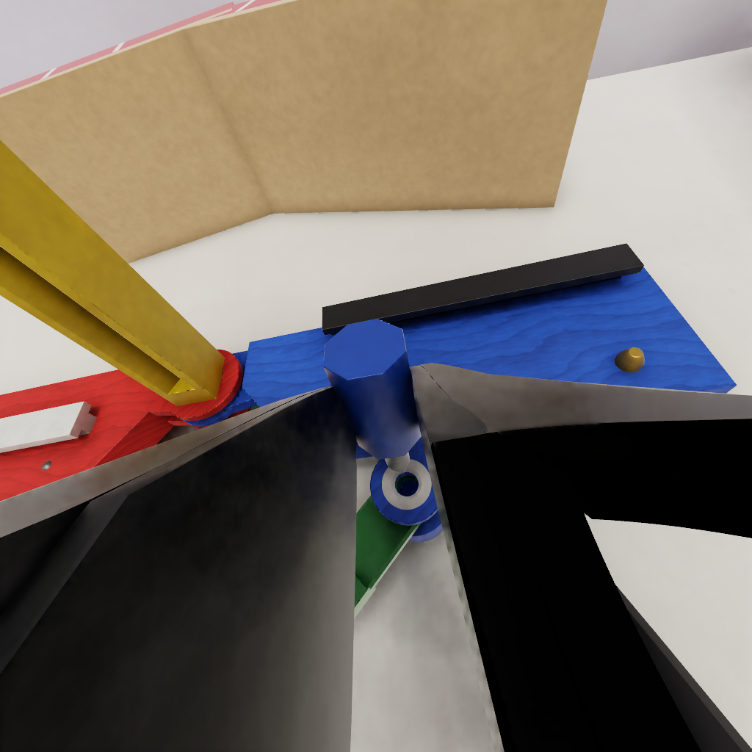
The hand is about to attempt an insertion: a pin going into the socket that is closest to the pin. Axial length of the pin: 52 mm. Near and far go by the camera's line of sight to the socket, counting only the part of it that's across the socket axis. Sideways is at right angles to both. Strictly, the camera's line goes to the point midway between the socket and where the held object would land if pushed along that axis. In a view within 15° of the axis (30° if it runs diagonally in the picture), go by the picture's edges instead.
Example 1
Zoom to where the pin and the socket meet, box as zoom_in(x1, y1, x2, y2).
zoom_in(350, 410, 460, 520)
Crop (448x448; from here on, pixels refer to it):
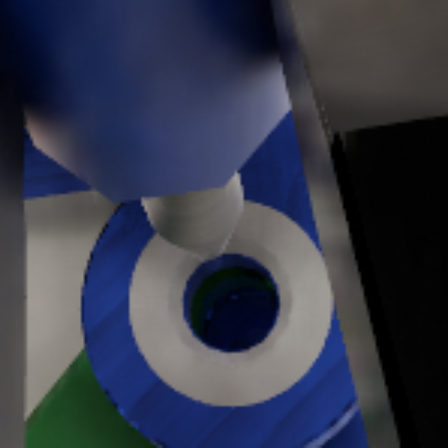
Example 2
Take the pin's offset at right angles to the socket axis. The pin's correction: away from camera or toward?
Toward the camera.
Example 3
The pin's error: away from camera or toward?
Away from the camera.
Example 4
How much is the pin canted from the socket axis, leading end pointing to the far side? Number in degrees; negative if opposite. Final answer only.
-9
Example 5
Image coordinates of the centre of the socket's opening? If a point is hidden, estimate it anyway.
(229, 299)
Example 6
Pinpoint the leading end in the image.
(208, 246)
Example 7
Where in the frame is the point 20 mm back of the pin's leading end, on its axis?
(165, 106)
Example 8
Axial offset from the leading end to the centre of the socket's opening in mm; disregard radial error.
7 mm
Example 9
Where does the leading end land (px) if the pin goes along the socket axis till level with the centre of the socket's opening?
(220, 270)
